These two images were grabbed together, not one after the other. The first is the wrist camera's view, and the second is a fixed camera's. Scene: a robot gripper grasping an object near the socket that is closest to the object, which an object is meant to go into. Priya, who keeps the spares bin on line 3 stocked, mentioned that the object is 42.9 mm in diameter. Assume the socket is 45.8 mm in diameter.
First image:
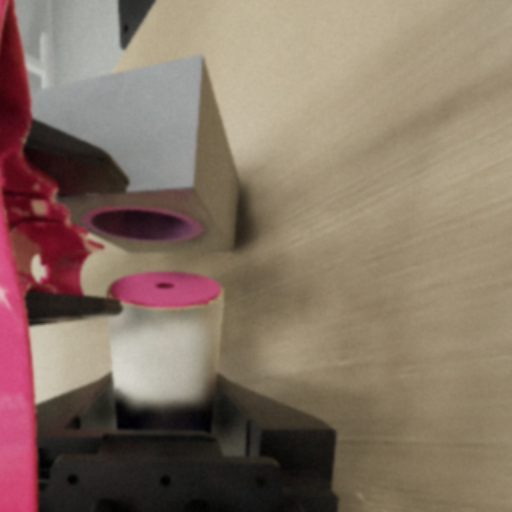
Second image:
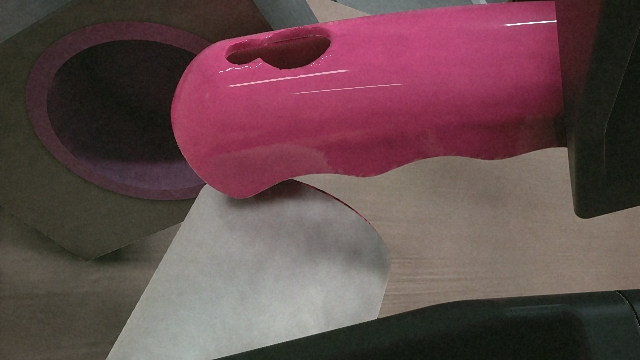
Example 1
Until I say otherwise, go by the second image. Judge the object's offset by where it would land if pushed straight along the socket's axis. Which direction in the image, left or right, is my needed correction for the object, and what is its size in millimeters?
Left, 32.9 mm
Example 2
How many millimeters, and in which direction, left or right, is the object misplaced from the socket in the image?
32.9 mm, right
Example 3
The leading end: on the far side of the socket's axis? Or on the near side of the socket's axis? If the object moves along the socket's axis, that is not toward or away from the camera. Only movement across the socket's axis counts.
Far side
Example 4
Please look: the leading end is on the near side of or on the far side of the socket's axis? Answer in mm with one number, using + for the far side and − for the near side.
1.7
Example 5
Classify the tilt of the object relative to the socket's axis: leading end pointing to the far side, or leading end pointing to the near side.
Near side
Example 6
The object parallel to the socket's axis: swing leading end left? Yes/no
Yes
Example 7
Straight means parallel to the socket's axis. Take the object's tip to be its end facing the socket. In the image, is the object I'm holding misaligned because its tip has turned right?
Yes
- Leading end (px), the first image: (165, 285)
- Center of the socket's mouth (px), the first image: (142, 227)
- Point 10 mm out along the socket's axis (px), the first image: (141, 249)
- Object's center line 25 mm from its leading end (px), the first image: (164, 346)
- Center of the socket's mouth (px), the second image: (152, 124)
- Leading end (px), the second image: (294, 234)
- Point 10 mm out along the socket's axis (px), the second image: (146, 154)
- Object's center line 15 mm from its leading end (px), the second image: (268, 296)
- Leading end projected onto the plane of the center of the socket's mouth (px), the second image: (290, 141)
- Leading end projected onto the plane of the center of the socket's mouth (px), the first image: (170, 205)
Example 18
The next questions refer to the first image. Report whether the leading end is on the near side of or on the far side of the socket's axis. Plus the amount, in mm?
31.1 mm to the near side
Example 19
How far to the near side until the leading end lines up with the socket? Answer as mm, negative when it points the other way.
-31.1
